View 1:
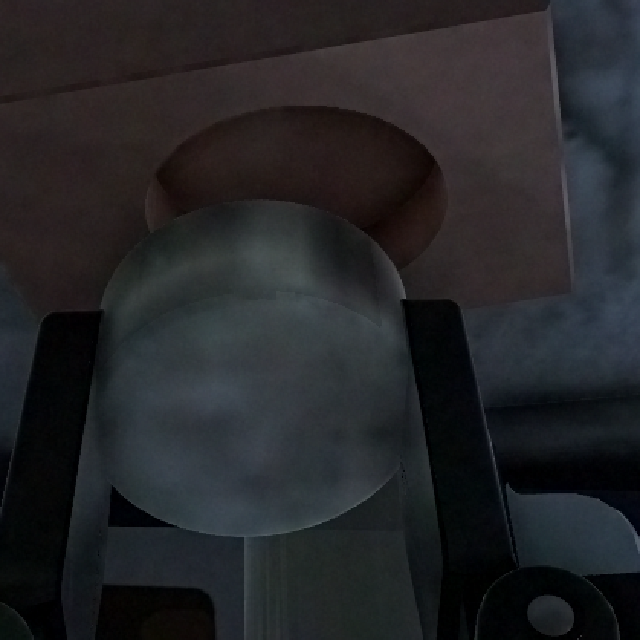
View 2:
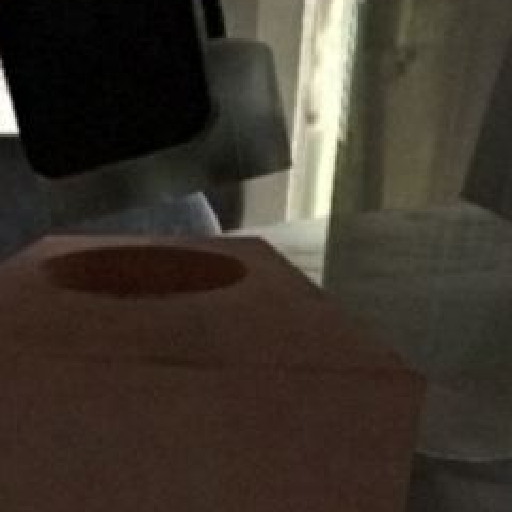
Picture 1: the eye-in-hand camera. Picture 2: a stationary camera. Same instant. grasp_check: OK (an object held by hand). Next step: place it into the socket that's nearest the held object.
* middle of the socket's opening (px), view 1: [298, 210]
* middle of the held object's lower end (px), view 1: [255, 323]
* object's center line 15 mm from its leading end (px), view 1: [257, 416]
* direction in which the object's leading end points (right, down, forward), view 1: [-0.12, -0.49, 0.87]
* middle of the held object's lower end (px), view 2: [165, 198]
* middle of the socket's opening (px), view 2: [138, 265]
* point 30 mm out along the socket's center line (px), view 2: [139, 85]
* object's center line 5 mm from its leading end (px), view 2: [158, 167]
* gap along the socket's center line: 12 mm
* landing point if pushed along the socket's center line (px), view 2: [164, 275]
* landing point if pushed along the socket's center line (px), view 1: [254, 242]

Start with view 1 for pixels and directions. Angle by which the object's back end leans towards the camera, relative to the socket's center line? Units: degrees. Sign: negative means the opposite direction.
14

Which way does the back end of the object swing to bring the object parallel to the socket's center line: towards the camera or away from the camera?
away

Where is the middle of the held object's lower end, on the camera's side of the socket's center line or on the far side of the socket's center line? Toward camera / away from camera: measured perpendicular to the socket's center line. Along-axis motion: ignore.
far side

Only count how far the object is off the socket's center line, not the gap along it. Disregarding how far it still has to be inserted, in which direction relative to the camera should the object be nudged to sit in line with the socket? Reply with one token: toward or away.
toward

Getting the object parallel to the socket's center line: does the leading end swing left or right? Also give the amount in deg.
right, 1°

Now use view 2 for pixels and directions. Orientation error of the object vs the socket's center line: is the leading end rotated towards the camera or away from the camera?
towards

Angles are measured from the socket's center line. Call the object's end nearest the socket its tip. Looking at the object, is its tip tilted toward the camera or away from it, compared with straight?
toward
